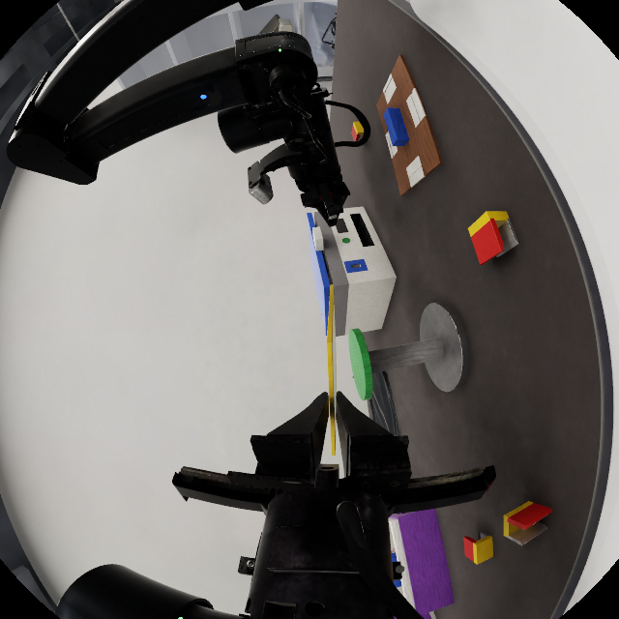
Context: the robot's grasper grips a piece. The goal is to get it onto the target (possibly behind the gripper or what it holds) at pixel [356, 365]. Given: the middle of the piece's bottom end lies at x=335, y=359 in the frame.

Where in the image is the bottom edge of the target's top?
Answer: x=362, y=400
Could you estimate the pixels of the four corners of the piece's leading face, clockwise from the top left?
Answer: x=333, y=284, x=336, y=367, x=335, y=455, x=331, y=342
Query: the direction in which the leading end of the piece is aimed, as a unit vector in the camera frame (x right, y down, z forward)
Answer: [0.99, -0.04, -0.11]
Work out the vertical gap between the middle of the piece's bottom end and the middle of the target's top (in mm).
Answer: 21.5
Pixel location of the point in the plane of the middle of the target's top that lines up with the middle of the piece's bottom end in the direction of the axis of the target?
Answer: x=357, y=355
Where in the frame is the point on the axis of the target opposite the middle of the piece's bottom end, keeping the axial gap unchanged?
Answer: x=335, y=368
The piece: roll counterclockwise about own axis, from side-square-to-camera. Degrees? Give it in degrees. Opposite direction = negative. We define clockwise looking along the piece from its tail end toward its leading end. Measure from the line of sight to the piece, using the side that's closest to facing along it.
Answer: -30
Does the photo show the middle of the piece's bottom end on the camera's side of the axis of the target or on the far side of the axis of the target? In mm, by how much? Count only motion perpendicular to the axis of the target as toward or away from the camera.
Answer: Hard to tell from this view: probably between 31.0 mm to the camera's side and 5.0 mm to the camera's side. A closer look or another angle would help.
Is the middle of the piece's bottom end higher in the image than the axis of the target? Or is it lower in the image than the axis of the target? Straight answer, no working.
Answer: Higher
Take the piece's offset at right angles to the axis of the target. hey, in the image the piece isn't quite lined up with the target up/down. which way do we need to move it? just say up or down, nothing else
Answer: down
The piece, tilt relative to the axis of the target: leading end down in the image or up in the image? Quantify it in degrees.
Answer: 8 deg down
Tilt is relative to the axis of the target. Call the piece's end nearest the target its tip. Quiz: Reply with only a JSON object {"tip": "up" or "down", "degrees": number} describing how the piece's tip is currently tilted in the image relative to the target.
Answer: {"tip": "down", "degrees": 8}
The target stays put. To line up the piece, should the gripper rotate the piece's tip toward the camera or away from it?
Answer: Rotate the tip 6° away from the camera.
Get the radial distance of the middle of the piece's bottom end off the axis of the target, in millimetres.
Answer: 19.6
